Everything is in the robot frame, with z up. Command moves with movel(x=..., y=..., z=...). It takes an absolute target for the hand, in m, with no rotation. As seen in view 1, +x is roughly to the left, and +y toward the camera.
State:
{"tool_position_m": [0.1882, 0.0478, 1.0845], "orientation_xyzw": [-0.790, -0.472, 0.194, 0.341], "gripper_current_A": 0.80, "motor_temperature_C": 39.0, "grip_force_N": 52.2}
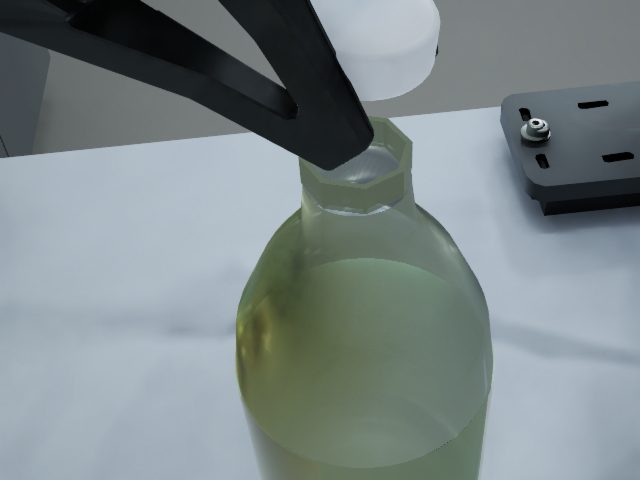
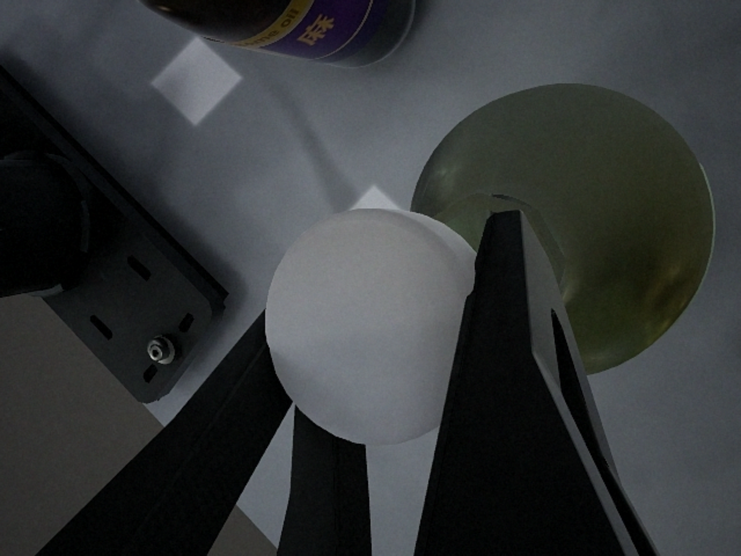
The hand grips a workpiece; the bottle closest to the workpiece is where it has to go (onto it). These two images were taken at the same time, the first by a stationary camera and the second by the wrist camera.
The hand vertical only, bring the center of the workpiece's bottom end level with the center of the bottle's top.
movel(x=0.1882, y=0.0478, z=1.0643)
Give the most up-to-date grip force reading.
52.2 N
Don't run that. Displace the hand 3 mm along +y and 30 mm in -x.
movel(x=0.1582, y=0.0508, z=1.0845)
